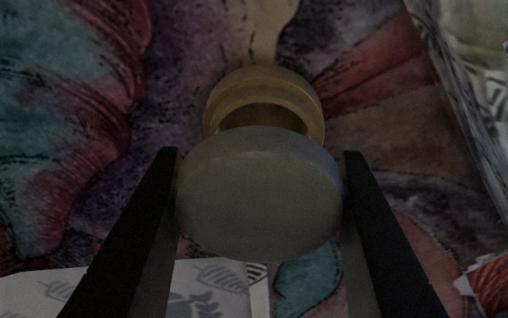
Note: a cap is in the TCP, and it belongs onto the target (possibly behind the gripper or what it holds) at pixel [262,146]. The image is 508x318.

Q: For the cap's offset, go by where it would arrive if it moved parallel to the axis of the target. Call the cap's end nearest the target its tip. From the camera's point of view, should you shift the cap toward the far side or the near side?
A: The far side

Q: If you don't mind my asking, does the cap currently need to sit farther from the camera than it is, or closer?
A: farther

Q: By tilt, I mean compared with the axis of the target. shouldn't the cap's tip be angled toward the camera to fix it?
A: no

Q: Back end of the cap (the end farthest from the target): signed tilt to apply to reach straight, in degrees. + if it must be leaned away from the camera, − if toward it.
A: -8°

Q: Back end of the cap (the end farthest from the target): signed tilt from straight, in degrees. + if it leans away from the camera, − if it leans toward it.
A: 8°
